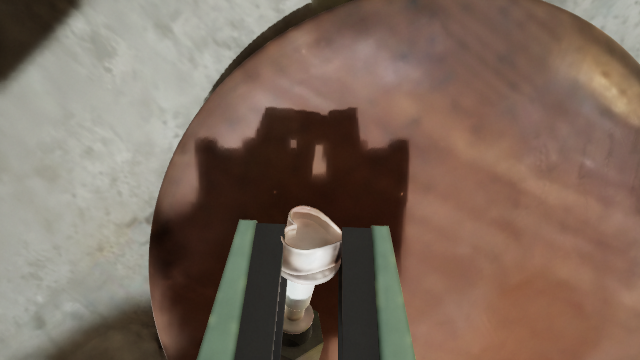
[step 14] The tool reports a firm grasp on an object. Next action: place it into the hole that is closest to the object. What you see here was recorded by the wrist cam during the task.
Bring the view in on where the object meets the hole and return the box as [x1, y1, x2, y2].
[160, 150, 370, 360]
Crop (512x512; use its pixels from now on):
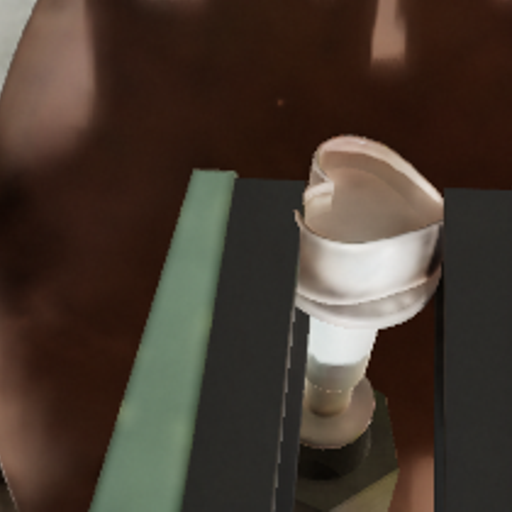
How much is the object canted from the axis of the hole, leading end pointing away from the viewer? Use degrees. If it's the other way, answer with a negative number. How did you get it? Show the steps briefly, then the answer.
If it were straight, the object would be seen about 39° from end-on
It's seen about 32° from end-on
Its rear end leans 39 - 32 = 7° toward the viewer, so its leading end points away from the viewer
=> +7
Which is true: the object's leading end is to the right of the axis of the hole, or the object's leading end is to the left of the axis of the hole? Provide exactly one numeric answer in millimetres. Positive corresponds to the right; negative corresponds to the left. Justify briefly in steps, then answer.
Leading end at (323, 405), hole at (317, 431)
Gap along the axis ≈ 5.5 mm
Pushed straight in, it lands at (318, 431)
Its miss has a component of 0.5 px to the right
Scale that way ≈ 7.16 px/mm
Offset = 0.5 / 7.16 = 0.1 mm
=> +0.1
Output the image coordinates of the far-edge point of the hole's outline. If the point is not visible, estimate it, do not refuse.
(326, 388)
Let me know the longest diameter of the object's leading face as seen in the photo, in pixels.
99 px
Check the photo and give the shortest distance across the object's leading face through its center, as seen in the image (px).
90 px
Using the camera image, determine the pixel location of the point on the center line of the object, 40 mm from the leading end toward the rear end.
(367, 205)
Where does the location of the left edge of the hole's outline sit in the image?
(264, 420)
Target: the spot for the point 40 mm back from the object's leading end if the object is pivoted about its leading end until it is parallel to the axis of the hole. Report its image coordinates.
(370, 175)
